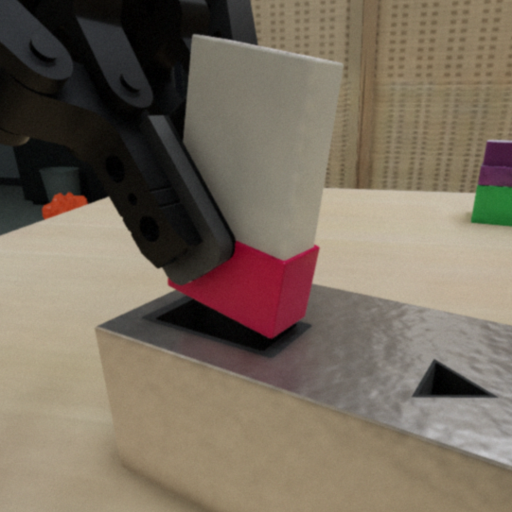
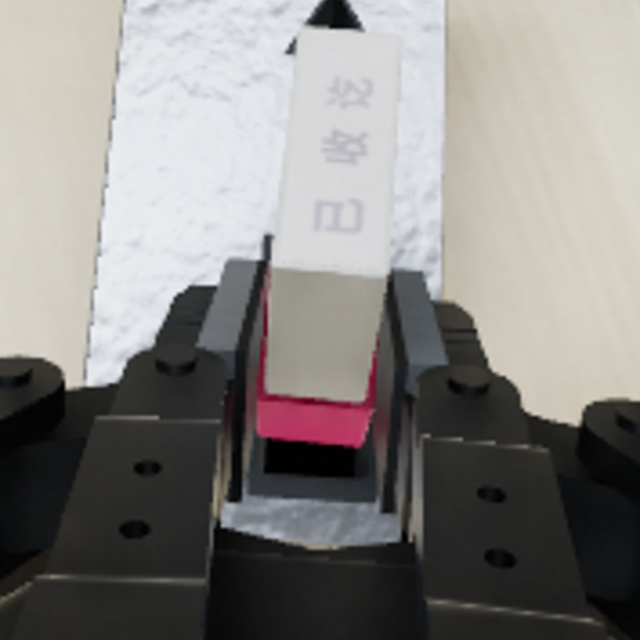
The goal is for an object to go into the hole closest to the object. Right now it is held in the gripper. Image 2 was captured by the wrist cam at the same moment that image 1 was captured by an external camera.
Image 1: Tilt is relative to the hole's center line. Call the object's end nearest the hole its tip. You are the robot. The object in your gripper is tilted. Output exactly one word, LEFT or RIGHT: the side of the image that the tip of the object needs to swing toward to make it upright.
RIGHT
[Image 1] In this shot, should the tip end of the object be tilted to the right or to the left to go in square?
It should be tilted to the right.
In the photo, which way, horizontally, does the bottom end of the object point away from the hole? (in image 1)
Left
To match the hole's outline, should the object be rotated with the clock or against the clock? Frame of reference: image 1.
against
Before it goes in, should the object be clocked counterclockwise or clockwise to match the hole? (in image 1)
counterclockwise
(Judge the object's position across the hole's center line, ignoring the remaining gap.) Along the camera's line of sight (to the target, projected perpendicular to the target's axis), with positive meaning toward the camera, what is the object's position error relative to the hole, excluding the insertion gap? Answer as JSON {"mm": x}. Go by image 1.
{"mm": 2.4}
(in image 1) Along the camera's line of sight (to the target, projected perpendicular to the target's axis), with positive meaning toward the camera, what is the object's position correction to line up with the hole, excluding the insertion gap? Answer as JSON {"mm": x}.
{"mm": -2.4}
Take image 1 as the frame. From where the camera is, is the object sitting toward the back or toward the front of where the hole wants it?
front
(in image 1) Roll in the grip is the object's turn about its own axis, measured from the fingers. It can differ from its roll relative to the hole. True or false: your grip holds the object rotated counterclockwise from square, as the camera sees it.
False
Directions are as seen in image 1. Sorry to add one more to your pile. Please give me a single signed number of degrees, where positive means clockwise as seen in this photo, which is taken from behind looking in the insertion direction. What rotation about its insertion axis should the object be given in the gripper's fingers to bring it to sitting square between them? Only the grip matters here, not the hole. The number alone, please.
-2
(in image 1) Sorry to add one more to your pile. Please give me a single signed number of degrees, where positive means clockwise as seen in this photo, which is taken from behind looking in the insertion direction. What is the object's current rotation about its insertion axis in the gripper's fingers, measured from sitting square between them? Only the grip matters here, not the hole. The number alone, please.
2
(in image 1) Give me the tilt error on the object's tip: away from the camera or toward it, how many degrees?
Away from the camera, 7°
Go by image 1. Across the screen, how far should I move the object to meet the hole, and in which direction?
3.3 mm to the left
